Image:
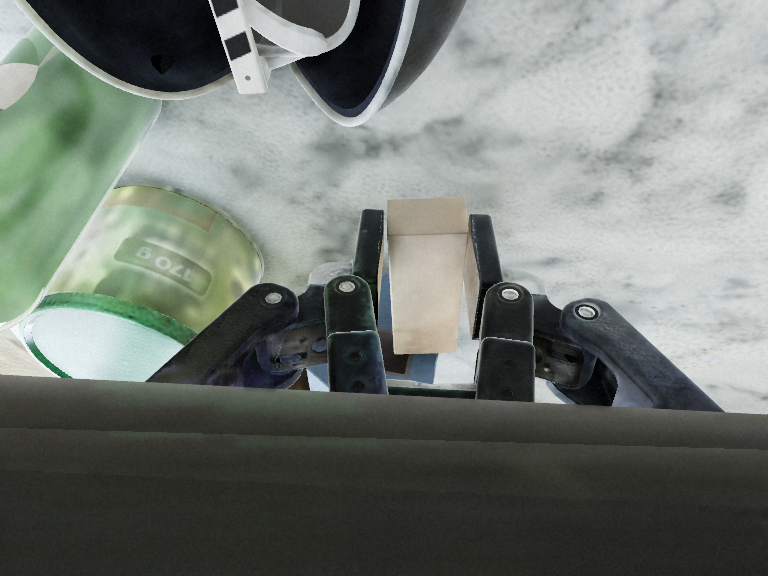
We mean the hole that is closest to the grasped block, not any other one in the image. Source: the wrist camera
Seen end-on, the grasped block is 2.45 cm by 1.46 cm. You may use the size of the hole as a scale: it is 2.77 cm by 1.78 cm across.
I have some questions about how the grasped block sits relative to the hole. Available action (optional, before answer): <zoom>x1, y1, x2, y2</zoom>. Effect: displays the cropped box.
<zoom>300, 170, 550, 420</zoom>
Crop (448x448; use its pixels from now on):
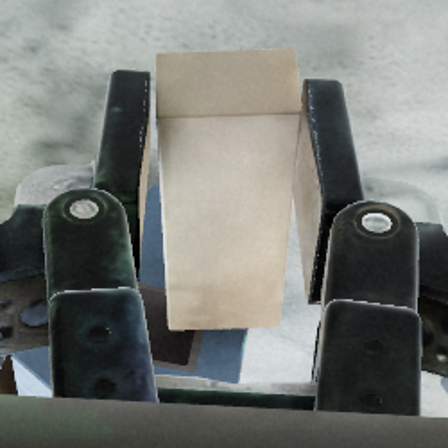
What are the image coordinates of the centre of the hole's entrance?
(135, 321)
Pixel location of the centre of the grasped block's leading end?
(222, 301)
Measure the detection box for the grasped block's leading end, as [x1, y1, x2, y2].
[167, 271, 279, 331]
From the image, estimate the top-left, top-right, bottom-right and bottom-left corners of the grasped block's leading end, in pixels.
(167, 274), (275, 271), (279, 328), (168, 331)
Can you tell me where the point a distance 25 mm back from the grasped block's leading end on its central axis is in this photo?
(223, 240)
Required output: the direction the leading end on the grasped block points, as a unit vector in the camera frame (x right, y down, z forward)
[0.04, 0.56, 0.83]
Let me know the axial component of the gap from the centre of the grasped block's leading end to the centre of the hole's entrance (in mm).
10.6 mm
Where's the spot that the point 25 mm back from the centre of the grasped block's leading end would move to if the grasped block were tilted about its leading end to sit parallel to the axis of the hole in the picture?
(230, 239)
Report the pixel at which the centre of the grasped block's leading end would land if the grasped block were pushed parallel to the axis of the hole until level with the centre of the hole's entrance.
(219, 324)
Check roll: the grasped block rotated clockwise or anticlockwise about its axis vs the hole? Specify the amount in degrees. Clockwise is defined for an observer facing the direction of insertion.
Anticlockwise, 13 degrees
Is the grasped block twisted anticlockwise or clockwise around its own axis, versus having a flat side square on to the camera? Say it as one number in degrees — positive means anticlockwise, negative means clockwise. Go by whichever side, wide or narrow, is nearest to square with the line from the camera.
4
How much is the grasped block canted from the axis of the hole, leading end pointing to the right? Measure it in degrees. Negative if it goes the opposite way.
3
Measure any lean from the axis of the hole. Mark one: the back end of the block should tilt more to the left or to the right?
right
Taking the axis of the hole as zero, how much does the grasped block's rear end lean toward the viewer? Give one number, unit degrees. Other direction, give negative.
1
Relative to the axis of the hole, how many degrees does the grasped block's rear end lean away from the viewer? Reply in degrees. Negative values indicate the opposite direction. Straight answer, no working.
-1
